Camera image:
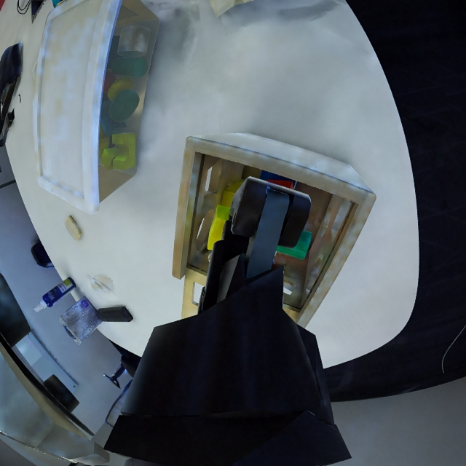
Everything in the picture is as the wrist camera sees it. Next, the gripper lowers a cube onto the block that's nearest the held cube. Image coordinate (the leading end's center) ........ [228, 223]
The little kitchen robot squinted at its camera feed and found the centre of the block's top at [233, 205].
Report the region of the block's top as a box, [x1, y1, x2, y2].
[219, 189, 248, 220]
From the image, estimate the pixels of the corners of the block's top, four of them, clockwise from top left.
[223, 189], [248, 197], [242, 220], [219, 212]
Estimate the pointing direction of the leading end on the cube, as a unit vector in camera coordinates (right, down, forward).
[-0.04, -0.46, 0.89]
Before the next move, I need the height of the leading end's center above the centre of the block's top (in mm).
46.8
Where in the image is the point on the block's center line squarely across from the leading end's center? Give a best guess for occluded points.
[215, 220]
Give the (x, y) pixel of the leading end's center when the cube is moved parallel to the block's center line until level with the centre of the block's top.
[244, 207]
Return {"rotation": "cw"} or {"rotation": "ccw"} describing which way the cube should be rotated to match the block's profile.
{"rotation": "ccw"}
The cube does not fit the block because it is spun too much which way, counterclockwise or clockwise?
clockwise
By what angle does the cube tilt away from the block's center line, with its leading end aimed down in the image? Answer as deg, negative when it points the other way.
-1
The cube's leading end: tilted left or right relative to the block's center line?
left
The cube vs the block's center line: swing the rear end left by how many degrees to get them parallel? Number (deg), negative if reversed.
23
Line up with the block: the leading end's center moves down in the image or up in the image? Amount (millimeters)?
0.5 mm up
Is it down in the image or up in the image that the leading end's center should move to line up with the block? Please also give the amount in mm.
0.5 mm up
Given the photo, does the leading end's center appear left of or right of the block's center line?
right
